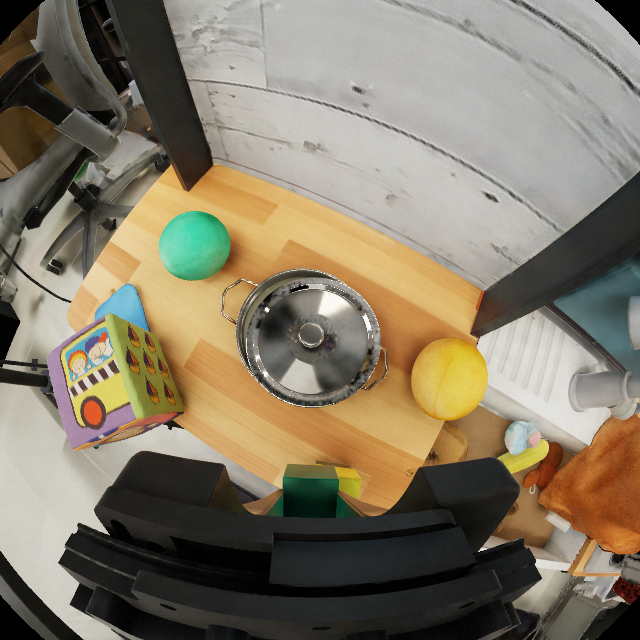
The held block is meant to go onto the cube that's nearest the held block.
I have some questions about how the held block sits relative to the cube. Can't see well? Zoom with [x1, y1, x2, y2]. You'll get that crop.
[200, 410, 390, 600]
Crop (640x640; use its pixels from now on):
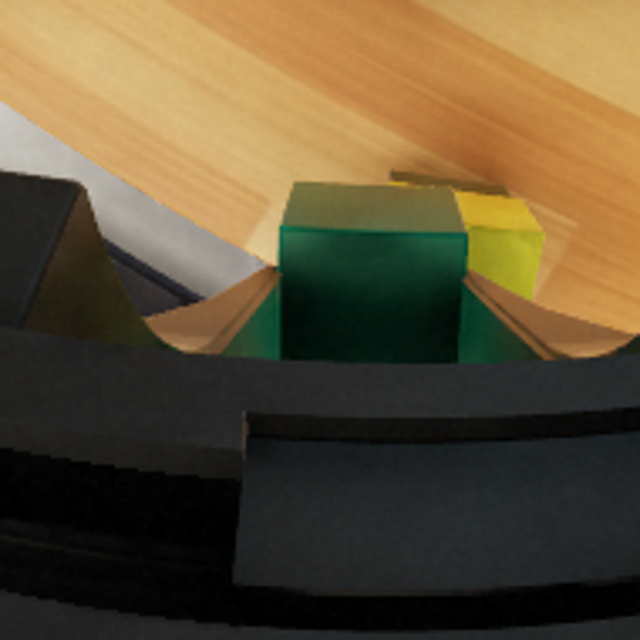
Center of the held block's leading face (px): (370, 256)
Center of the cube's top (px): (454, 295)
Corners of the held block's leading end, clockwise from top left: (292, 179), (454, 185), (446, 328), (288, 322)
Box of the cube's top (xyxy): [362, 212, 546, 371]
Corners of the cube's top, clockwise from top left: (389, 212), (546, 233), (516, 371), (362, 352)
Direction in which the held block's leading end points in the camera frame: [-0.03, 0.23, 0.97]
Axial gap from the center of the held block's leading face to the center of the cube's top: 4 mm
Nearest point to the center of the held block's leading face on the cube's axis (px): (455, 302)
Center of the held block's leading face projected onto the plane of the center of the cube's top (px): (370, 250)
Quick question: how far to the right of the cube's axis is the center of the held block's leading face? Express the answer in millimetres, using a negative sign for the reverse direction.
-15
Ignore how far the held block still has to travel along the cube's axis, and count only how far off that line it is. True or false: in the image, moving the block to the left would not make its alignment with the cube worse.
False
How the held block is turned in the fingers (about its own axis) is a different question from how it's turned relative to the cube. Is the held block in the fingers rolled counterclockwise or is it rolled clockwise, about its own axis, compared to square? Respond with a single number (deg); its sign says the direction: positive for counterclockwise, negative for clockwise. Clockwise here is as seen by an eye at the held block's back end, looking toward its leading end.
-0.7
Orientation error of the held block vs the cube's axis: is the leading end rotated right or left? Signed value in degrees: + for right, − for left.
-0.5
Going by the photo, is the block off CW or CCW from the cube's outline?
It's off 7.5° CCW.
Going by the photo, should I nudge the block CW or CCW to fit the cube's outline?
Nudge it 7.5° CW.
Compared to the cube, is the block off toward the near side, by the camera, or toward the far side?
Toward the near side, 11 mm.
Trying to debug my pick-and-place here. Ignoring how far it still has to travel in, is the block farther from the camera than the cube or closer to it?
Closer
